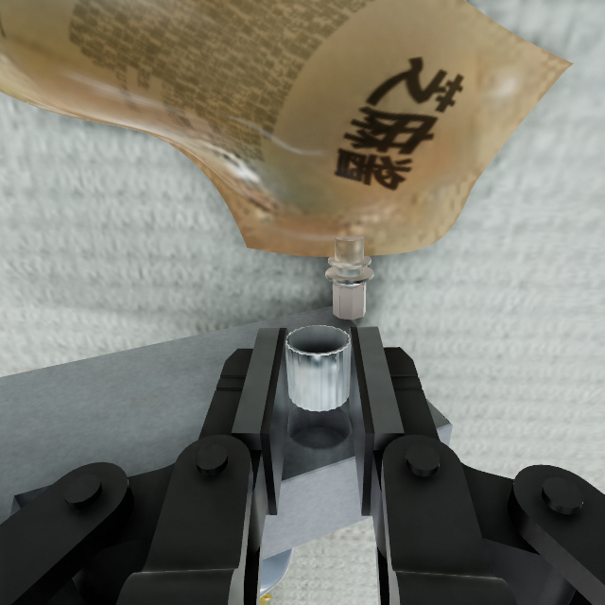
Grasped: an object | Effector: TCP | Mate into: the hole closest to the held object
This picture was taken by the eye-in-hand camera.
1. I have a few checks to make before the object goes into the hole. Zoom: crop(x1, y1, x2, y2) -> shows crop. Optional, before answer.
crop(240, 310, 410, 480)
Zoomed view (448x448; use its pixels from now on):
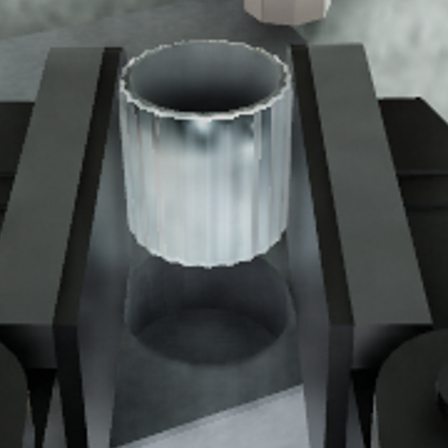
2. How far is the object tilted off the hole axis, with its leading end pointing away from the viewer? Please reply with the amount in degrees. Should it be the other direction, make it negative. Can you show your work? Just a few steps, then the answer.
Leading end at x=207, y=223
10 mm back along its center line: x=205, y=132
If it were straight, that would be at x=207, y=138
The difference has a component of 7.0 px away from the viewer
At about 6.56 px/mm, that's 7.0 / 6.56 = 1.1 mm
Its rear end leans asin(1.1 / 10) = 6° that way, so its leading end points toward the viewer
Answer: -6
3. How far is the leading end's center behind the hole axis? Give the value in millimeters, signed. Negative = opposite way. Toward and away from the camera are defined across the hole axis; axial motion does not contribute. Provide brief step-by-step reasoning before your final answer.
Leading end at x=207, y=223, hole at x=206, y=300
Gap along the axis ≈ 9.8 mm
Pushed straight in, it lands at x=207, y=299
Its miss has a component of 0.8 px away from the viewer
Scale that way ≈ 7.3 px/mm
Offset = 0.8 / 7.3 = 0.1 mm
Answer: 0.1
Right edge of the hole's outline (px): x=291, y=301
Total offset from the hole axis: 0.2 mm
